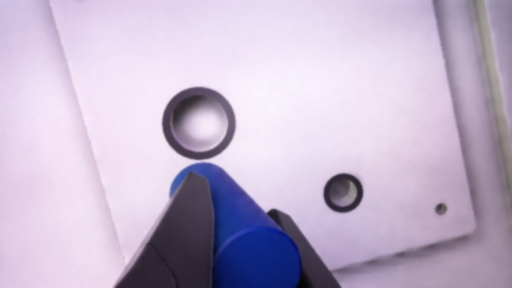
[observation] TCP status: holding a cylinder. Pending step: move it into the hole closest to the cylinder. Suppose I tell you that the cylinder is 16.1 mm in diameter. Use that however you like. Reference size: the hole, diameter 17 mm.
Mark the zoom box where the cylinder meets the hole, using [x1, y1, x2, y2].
[80, 8, 360, 288]
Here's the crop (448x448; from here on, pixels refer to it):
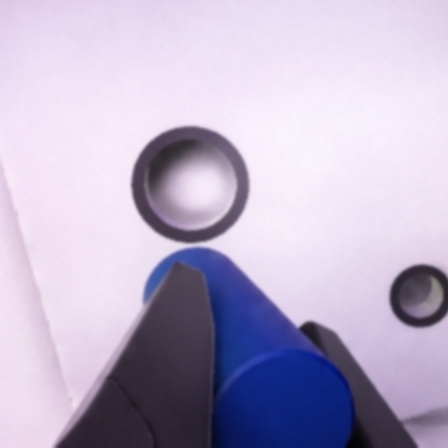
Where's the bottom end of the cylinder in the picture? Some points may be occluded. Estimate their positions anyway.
[194, 297]
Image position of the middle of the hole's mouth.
[190, 185]
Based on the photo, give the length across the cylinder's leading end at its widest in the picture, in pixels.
105
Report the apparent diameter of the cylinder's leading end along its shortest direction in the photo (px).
98
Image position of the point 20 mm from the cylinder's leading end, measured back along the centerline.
[222, 337]
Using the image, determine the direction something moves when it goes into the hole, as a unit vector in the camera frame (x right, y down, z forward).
[-0.07, -0.13, 0.99]
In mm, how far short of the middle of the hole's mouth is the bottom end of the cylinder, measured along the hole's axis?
Can't tell exactly when looking along the axis: about 24 to 43 mm. A side view would help.
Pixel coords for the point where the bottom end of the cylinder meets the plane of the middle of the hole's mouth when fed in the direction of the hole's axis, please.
[198, 259]
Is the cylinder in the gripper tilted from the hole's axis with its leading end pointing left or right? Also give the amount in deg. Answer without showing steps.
12.1 degrees left
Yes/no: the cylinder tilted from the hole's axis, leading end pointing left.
Yes
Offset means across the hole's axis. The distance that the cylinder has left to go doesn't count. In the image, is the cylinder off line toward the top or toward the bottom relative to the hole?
Toward the bottom
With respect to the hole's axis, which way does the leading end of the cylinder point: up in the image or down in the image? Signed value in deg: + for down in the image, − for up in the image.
-3.5
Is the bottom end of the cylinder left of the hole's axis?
No
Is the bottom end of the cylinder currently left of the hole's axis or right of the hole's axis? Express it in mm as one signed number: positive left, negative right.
-1.3
